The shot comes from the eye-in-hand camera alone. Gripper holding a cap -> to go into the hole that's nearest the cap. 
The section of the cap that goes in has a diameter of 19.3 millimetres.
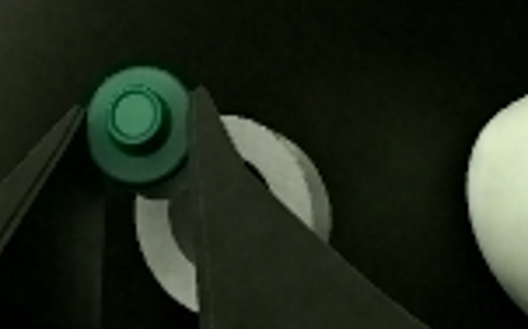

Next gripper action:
Swing the cap's back end 9° toward the bottom of the picture and 9° away from the viewer, pivoting on its leading end. Shift the cap 9.2 mm toward the bottom of the picture and 10.1 mm toward the viewer. Then slide it straight in.
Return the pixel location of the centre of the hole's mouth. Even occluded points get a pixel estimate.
[220, 211]
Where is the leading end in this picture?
[159, 153]
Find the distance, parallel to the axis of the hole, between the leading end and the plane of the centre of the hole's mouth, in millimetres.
Can't tell exactly when looking along the axis: roughly 3 to 19 mm. A look from the side would settle it.
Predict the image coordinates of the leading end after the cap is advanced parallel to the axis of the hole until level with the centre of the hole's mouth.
[175, 156]
